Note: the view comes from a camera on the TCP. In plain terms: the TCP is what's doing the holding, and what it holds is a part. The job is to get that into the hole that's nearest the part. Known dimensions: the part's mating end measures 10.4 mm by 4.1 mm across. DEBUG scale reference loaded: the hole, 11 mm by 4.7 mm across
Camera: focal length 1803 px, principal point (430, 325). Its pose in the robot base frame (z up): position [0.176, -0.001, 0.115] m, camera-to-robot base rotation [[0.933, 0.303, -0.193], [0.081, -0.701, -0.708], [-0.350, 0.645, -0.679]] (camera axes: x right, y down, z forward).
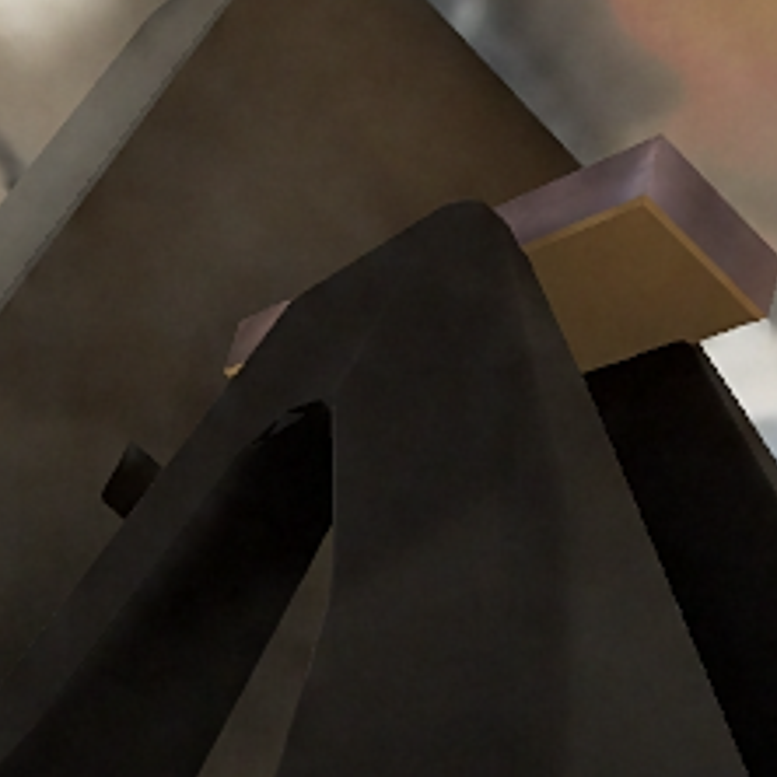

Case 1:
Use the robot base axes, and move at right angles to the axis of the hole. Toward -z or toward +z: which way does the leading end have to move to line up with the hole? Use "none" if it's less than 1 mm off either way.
+z
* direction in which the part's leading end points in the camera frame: [-0.70, 0.26, 0.66]
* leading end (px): (276, 398)

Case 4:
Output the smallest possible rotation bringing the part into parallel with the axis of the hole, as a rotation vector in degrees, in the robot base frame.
[-2, 1, 5]
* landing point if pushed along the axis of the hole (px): (239, 417)

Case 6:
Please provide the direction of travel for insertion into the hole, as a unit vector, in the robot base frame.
[-0.64, -0.77, 0.00]

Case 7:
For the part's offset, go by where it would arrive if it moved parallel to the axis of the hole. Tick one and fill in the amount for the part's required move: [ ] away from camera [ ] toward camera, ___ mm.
Toward camera, 8.1 mm

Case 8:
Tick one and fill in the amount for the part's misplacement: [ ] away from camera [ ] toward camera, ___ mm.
Away from camera, 8.1 mm
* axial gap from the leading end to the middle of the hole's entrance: 3.9 mm

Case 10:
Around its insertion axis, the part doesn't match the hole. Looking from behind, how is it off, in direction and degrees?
Counter-clockwise by 8°

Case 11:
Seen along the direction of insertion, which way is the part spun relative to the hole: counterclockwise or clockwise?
It's spun counterclockwise.
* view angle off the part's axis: 43 degrees
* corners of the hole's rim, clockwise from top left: (130, 439), (259, 553), (229, 611), (95, 495)

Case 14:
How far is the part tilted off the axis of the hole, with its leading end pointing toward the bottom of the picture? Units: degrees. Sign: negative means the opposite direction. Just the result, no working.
-5

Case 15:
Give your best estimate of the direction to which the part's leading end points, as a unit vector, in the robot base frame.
[-0.70, -0.71, -0.04]
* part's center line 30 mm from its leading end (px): (654, 261)
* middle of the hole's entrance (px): (180, 525)
